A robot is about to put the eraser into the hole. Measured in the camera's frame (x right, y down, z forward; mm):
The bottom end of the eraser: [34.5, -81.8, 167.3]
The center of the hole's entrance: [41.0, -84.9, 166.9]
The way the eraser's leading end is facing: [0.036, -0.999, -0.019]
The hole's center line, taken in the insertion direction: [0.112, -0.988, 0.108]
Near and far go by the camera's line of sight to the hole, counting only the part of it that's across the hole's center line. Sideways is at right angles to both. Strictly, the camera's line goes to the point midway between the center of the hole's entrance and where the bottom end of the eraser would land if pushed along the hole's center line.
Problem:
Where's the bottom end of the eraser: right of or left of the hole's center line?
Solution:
left
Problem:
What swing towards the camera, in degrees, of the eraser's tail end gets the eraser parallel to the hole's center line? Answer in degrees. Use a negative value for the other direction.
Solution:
+8
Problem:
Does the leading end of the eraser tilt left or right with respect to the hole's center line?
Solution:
left
